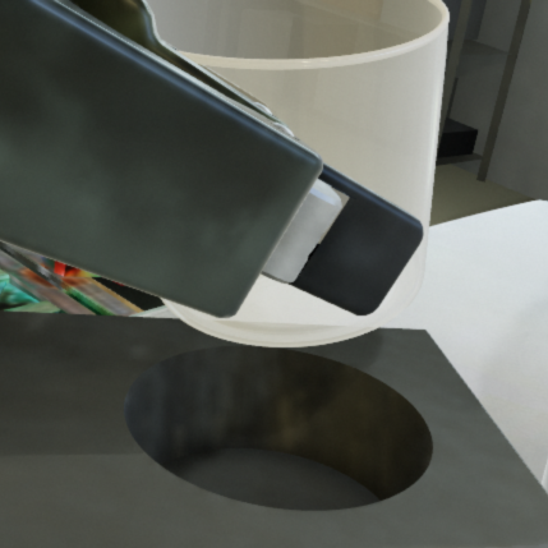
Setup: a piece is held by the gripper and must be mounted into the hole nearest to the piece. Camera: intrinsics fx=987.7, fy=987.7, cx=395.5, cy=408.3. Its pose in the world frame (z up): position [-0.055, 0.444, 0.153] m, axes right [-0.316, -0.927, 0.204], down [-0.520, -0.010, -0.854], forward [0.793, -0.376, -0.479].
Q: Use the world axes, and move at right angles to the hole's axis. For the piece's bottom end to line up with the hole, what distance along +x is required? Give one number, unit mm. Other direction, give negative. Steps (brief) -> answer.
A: Move right ≈ 3.2 mm, along [-0.30, -0.95, 0.00]
Move farther from the camera ≈ -28.0 mm, along [0.95, -0.30, 0.00]
x: 3.2 × -0.3 + -28.0 × 0.95 = -27.6 mm
Answer: -27.6
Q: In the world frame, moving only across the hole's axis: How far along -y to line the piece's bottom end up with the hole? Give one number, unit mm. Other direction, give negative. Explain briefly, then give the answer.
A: Move right ≈ 3.2 mm, along [-0.30, -0.95, 0.00]
Move farther from the camera ≈ -28.0 mm, along [0.95, -0.30, 0.00]
y: 3.2 × -0.95 + -28.0 × -0.3 = 5.4 mm
Answer: -5.4
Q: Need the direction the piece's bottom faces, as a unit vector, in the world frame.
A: [0.07, -0.21, -0.98]
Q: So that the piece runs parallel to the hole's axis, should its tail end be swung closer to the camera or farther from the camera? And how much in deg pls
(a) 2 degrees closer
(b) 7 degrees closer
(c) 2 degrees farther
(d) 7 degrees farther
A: d
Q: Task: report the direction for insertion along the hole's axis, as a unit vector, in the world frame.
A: [0.00, 0.00, -1.00]
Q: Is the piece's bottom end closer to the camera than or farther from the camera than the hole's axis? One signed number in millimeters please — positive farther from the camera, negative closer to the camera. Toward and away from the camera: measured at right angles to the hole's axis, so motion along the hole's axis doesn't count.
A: +28.0
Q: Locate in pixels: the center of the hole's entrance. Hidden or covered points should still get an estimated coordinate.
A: (282, 418)
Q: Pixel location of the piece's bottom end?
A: (291, 282)
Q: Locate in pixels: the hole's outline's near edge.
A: (268, 507)
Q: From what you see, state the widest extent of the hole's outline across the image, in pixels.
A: 312
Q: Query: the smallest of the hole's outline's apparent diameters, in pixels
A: 158
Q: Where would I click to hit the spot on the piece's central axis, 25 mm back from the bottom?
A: (286, 178)
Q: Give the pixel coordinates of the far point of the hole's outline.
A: (293, 350)
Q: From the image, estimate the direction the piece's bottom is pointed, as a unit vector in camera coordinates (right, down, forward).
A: [-0.03, 0.80, 0.60]
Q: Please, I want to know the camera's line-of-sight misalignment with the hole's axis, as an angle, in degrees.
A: 60
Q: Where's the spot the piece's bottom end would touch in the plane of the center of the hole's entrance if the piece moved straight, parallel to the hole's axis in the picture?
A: (278, 356)
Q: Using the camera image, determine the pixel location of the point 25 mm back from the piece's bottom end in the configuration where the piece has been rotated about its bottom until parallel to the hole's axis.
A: (309, 175)
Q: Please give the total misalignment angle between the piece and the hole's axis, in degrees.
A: 13
